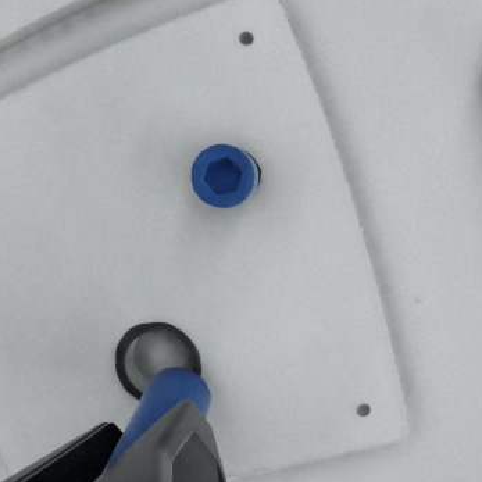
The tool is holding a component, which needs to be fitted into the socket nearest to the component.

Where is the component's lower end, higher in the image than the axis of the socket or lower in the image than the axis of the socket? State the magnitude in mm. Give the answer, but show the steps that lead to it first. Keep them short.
Leading end at (178, 396), socket at (157, 365)
Gap along the axis ≈ 2.8 mm
Pushed straight in, it lands at (181, 392)
Its miss has a component of 25.1 px down in the image
Scale that way ≈ 3.84 px/mm
Offset = 25.1 / 3.84 = 6.5 mm
Answer: lower, 6.5 mm

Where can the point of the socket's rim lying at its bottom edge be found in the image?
(157, 398)

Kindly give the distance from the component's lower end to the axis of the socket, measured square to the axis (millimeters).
8.9 mm
